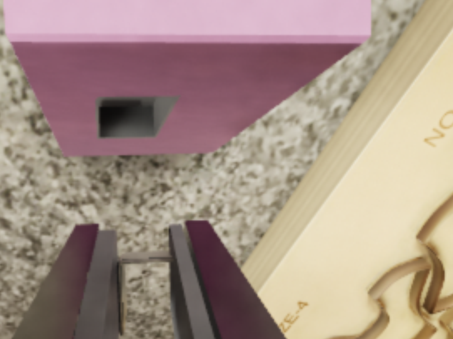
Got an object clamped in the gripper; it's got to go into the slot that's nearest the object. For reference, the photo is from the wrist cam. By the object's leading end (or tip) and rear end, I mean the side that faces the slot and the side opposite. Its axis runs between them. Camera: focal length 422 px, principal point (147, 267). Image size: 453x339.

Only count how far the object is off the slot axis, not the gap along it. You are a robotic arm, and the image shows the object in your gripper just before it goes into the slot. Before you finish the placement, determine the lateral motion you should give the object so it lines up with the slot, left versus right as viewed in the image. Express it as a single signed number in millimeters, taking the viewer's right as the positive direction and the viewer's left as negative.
-1 mm
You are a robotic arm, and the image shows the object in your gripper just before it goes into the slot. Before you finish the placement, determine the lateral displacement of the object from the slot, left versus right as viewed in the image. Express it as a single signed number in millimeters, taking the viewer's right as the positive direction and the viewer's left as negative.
+1 mm
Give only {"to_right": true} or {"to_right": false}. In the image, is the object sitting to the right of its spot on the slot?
{"to_right": true}
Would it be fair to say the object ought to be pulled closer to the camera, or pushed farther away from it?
pushed
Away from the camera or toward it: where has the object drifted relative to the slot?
Toward it
